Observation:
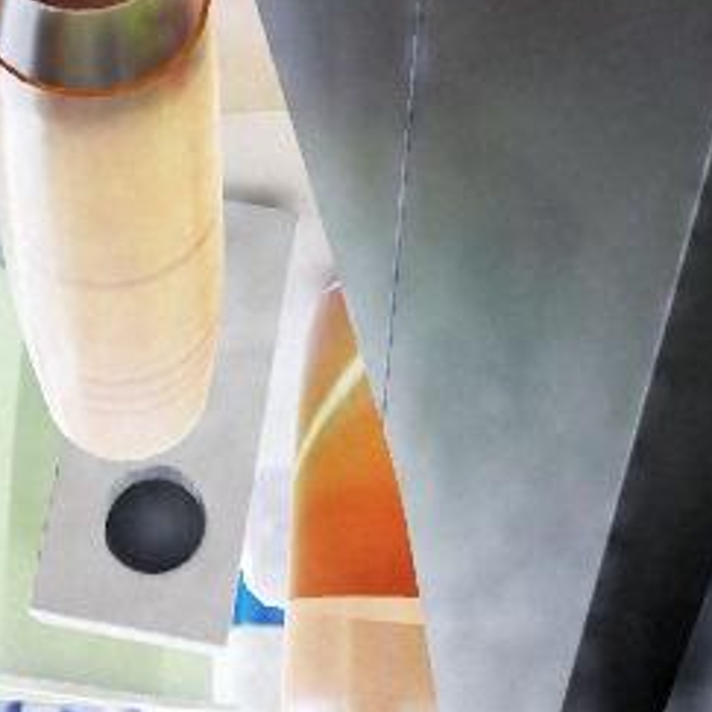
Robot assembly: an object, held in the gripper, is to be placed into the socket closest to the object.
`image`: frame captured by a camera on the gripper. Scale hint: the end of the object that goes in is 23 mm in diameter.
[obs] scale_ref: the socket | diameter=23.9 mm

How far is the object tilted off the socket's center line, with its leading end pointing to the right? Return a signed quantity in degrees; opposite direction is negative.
0

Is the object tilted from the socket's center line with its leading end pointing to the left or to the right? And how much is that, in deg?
0°

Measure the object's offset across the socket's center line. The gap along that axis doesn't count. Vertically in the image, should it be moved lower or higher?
Higher

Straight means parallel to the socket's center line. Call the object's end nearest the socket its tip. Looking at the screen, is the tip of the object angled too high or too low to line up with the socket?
Too low
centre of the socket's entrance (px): (153, 518)
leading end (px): (127, 381)
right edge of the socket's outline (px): (207, 518)
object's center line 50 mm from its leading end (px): (109, 193)
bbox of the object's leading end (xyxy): [45, 305, 209, 461]
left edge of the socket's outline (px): (99, 518)

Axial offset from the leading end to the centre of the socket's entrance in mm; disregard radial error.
Hard to tell from nearly end-on: probably 144 to 182 mm. A side view would help.
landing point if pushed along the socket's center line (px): (155, 536)
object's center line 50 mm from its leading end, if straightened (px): (108, 275)
